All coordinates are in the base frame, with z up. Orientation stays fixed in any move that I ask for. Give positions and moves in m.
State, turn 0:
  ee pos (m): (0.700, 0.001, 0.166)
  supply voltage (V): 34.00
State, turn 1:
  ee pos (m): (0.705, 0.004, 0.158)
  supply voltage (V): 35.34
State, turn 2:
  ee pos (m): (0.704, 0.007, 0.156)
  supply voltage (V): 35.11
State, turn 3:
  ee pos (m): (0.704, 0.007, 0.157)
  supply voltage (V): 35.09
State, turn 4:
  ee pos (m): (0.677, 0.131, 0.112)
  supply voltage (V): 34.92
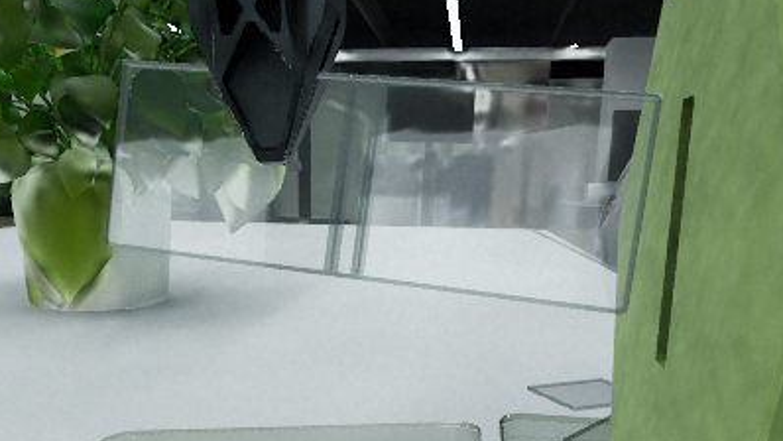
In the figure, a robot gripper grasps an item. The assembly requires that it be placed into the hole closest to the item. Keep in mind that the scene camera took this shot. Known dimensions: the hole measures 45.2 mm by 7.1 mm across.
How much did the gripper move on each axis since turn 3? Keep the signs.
(-0.027, 0.124, -0.045)

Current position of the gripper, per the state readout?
(0.677, 0.131, 0.112)
